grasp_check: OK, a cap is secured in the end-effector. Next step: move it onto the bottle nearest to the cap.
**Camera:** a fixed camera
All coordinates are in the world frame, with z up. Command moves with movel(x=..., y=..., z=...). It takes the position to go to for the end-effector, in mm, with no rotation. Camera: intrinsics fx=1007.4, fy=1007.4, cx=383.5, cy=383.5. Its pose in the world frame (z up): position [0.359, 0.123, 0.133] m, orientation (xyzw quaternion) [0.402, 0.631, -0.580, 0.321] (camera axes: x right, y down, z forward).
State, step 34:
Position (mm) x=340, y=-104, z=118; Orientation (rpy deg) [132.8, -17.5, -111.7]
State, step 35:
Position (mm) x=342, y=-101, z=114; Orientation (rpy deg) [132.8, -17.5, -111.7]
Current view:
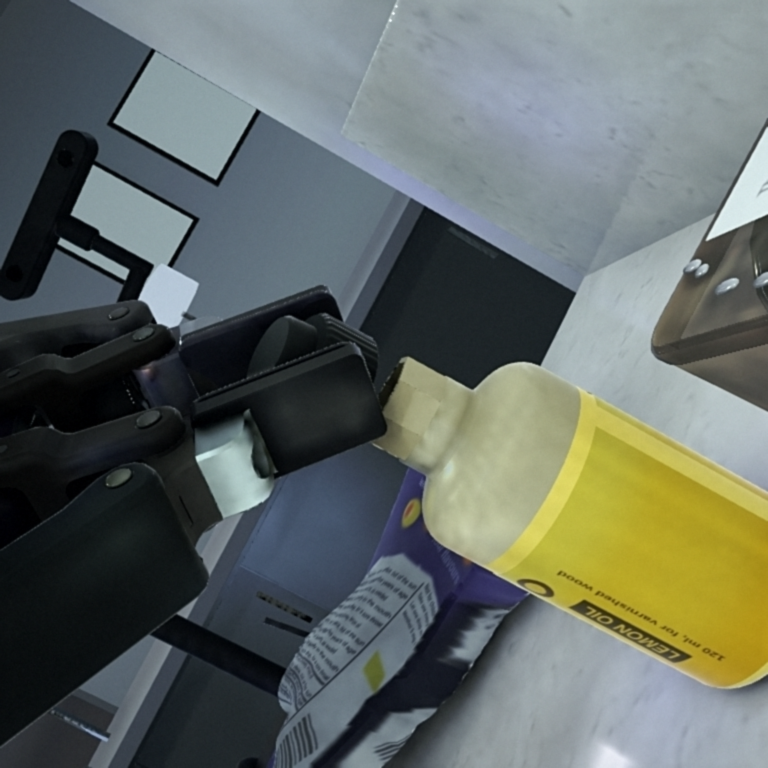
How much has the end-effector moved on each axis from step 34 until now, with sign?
x=2, y=3, z=-4
